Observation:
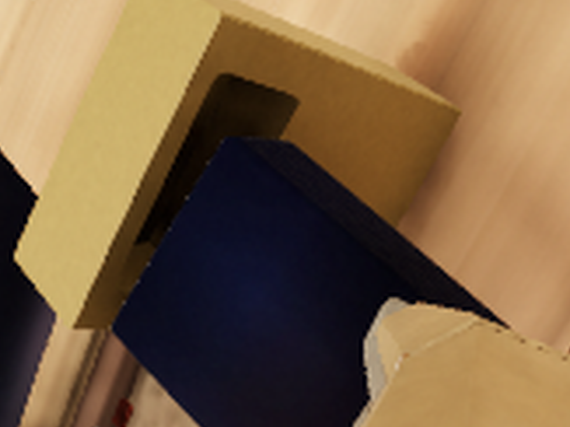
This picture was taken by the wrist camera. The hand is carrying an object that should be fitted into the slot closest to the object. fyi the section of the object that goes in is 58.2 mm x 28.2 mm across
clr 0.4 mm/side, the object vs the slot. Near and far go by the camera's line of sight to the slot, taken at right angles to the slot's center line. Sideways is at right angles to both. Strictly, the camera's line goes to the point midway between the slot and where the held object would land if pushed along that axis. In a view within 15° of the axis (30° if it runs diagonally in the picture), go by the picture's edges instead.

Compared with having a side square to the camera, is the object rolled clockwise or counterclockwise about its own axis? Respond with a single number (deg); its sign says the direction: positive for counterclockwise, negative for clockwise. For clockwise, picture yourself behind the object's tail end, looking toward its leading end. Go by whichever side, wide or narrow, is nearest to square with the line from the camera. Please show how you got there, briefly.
Across its leading end, its midline runs from (140, 321) to (256, 133)
Square to the camera, that would run from (112, 319) to (279, 146)
So it's rolled about 26° counterclockwise
So: 26
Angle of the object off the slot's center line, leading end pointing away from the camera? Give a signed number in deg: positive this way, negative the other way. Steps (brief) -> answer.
Leading end at (195, 232)
50 mm back along its center line: (345, 376)
If it were straight, that would be at (331, 361)
The difference has a component of 27.4 px away from the camera
At about 2.22 px/mm, that's 27.4 / 2.22 = 12.3 mm
Its tail end leans asin(12.3 / 50) = 14° that way, so its leading end points toward the camera
So: -14
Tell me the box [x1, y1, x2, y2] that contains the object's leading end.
[104, 130, 287, 328]
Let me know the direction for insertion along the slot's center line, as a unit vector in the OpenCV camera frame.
[-0.61, -0.52, 0.59]
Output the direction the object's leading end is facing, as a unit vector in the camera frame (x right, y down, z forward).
[-0.69, -0.62, 0.37]
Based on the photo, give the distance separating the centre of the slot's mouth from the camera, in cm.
21.9 cm
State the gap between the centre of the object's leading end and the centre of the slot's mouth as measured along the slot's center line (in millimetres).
5.3 mm
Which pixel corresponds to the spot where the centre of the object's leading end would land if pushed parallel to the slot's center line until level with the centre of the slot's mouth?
(183, 220)
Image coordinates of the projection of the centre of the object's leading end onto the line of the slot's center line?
(219, 204)
